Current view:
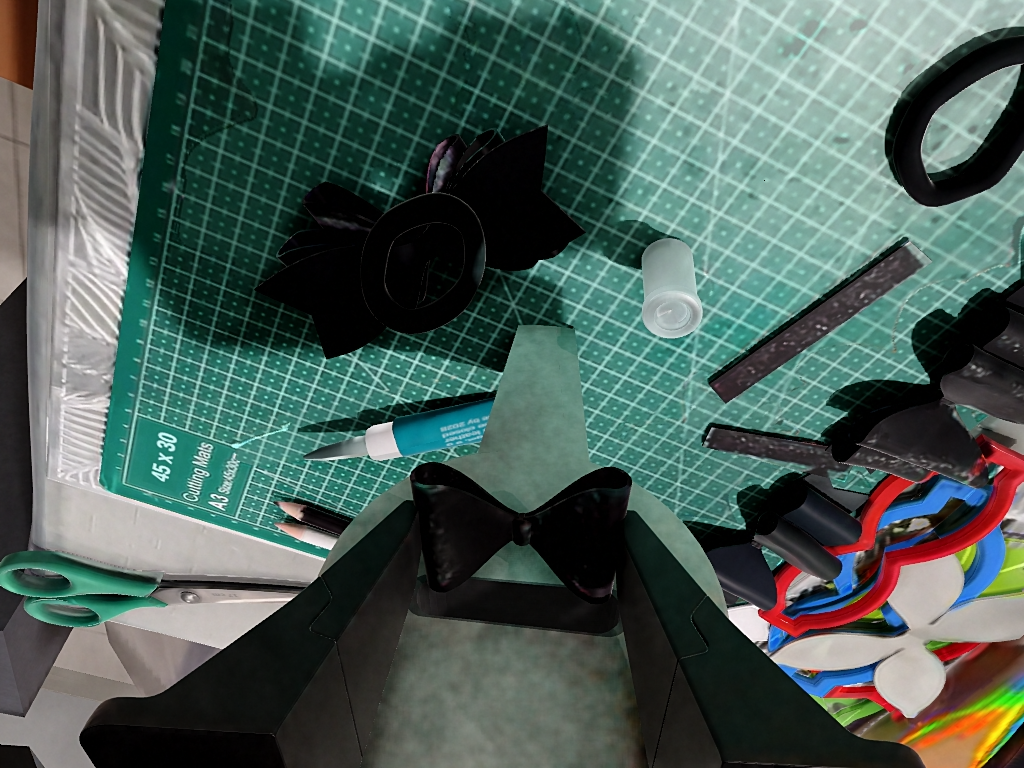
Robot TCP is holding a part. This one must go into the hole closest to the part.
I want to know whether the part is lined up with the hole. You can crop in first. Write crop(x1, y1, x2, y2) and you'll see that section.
crop(280, 338, 710, 768)
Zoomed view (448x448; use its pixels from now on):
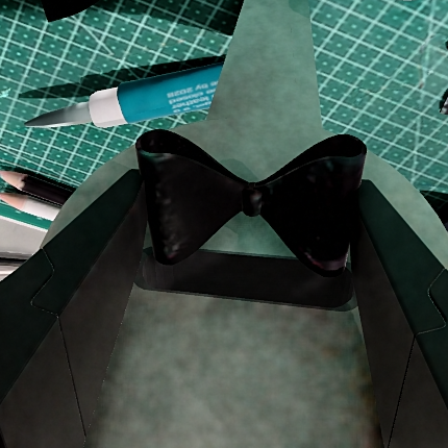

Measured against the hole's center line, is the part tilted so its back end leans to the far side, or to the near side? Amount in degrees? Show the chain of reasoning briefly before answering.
If it were straight, the part would be seen about 32° from end-on
It's seen about 44° from end-on
Its back end leans 44 - 32 = 12° to the far side, so its leading end points to the near side
Final answer: 12° to the far side

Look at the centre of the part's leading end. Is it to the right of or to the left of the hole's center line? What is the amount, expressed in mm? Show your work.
Leading end at (248, 259), hole at (248, 277)
Gap along the axis ≈ 1.3 mm
Pushed straight in, it lands at (248, 262)
Its miss has a component of 0.4 px left
Scale that way ≈ 4.33 px/mm
Offset = 0.4 / 4.33 = 0.1 mm
Final answer: 0.1 mm left

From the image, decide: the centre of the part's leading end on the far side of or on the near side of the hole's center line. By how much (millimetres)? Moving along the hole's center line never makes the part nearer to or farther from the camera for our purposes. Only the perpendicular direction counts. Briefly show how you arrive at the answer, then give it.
Leading end at (248, 259), hole at (248, 277)
Gap along the axis ≈ 1.3 mm
Pushed straight in, it lands at (248, 262)
Its miss has a component of 14.8 px to the far side
Scale that way ≈ 3.86 px/mm
Offset = 14.8 / 3.86 = 3.8 mm
Final answer: 3.8 mm to the far side

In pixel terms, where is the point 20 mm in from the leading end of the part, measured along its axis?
(249, 193)

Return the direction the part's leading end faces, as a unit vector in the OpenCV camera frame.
[-0.01, 0.86, 0.51]

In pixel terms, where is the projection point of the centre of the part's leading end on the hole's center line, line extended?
(248, 274)

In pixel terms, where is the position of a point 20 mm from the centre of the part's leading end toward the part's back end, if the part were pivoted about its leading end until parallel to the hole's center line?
(249, 208)
